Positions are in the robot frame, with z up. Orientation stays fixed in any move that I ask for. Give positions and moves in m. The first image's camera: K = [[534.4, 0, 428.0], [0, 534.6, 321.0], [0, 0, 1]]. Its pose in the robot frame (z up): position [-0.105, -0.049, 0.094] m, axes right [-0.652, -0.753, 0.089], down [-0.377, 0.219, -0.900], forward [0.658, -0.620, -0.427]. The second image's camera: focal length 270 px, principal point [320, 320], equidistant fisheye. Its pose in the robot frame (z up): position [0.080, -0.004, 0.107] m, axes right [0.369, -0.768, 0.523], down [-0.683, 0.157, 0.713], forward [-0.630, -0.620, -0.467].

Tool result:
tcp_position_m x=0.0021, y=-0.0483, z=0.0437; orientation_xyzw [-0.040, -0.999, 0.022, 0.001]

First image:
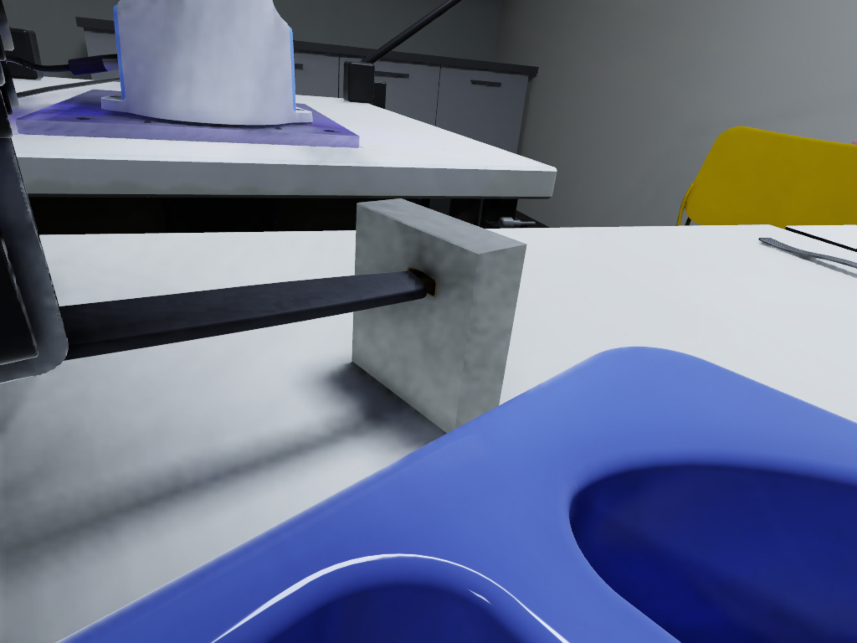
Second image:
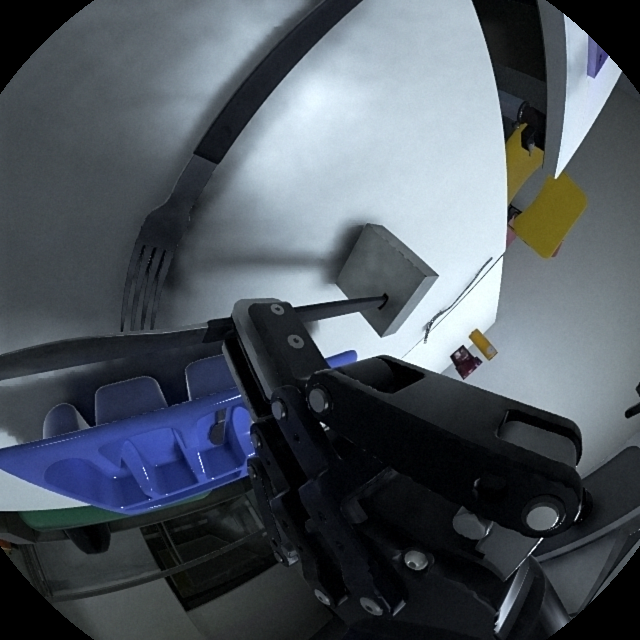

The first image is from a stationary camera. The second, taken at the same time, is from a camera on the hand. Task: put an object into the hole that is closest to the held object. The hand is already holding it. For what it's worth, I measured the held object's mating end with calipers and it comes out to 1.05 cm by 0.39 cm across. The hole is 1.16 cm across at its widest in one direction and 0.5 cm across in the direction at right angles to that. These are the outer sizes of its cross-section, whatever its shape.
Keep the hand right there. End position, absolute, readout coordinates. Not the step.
x=0.0021, y=-0.0483, z=0.0437
